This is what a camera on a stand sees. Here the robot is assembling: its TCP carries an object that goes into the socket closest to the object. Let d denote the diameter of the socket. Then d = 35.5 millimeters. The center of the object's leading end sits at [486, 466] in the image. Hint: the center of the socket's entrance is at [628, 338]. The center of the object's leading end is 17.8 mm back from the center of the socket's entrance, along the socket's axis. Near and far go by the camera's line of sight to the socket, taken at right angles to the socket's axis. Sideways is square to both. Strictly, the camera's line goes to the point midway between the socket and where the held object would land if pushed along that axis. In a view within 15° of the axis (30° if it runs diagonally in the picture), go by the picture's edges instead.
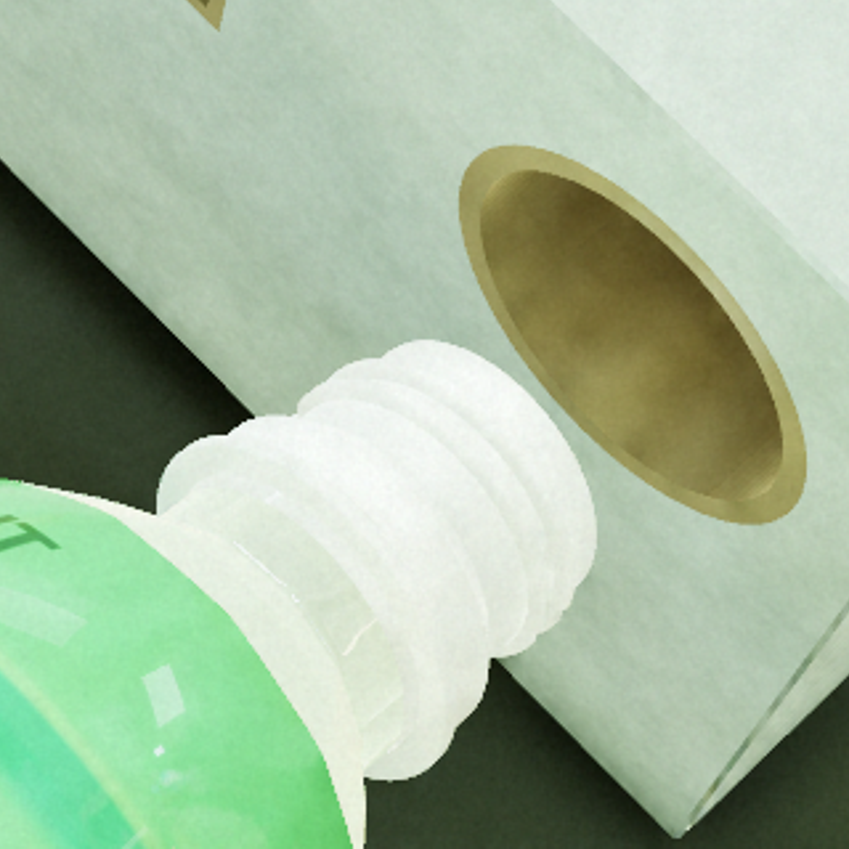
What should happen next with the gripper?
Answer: Swing the object's tail end 2.7° down in the image and 9.9° away from the camera, pivoting on its leading end. Then guide it straight in.
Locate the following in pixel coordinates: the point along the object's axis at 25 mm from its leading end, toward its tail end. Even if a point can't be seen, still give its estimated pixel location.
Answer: [279, 628]
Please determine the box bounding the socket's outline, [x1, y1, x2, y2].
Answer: [480, 170, 782, 500]
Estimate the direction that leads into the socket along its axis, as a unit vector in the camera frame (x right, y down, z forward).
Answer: [0.68, -0.59, 0.43]
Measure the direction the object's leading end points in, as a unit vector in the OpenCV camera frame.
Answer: [0.65, -0.49, 0.58]
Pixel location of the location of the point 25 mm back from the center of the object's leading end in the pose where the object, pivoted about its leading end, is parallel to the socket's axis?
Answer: [273, 653]
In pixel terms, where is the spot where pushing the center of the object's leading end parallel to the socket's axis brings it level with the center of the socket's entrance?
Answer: [629, 340]
